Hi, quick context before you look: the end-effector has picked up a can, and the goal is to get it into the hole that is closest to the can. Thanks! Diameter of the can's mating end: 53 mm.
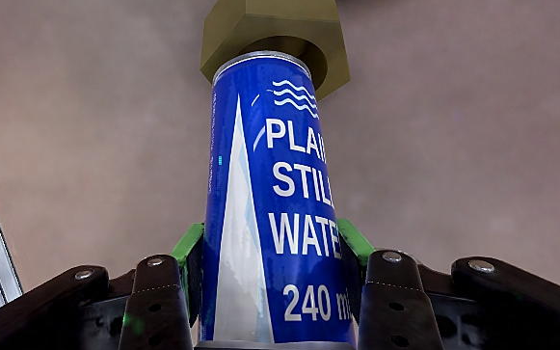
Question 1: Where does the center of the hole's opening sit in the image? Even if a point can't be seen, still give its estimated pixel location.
x=276, y=76
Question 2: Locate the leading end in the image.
x=261, y=86
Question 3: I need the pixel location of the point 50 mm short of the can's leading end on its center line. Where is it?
x=265, y=173
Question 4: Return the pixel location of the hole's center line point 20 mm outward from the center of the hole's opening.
x=279, y=104
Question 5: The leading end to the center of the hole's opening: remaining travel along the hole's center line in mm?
10.2 mm
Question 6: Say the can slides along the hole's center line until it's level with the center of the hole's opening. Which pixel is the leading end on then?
x=260, y=71
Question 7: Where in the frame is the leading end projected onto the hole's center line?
x=278, y=90
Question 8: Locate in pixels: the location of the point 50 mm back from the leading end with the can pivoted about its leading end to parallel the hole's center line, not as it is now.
x=264, y=172
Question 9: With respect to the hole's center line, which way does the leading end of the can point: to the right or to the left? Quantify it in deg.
0°
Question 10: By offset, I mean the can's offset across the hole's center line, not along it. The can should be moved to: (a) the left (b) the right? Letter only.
b
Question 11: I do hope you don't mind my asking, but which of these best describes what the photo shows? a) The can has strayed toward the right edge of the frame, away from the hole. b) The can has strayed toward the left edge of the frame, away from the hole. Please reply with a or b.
b
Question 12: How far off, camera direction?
4.6 mm too close to the camera.
